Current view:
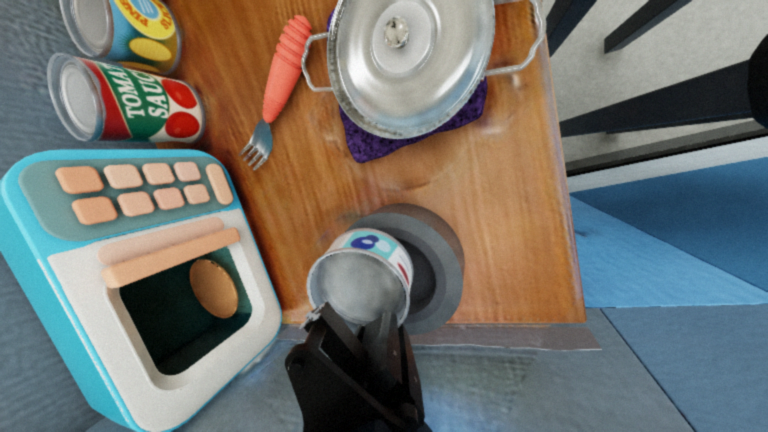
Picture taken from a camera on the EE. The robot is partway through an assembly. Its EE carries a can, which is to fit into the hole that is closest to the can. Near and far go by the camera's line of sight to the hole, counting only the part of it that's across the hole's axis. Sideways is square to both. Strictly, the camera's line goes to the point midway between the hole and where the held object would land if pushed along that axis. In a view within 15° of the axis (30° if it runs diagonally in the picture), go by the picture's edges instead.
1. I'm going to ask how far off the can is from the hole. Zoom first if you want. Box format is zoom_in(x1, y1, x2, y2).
zoom_in(260, 120, 460, 320)
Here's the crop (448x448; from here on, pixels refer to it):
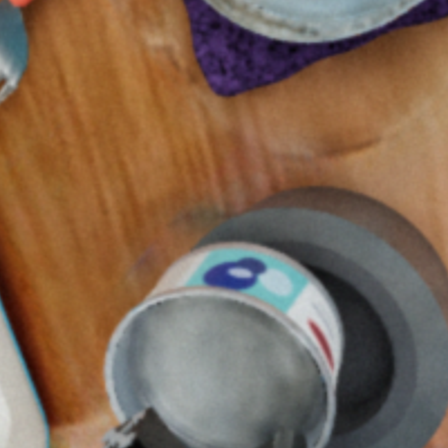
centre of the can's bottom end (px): (244, 333)
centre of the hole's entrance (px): (296, 352)
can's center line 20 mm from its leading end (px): (227, 369)
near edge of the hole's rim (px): (351, 285)
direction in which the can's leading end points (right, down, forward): [0.19, -0.33, 0.92]
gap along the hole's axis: 1.4 cm
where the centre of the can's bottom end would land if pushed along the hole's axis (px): (259, 315)
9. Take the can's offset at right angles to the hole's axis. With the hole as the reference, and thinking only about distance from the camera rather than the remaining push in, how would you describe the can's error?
Closer to the camera than the target
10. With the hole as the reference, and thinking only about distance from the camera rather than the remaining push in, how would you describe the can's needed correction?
Further from the camera
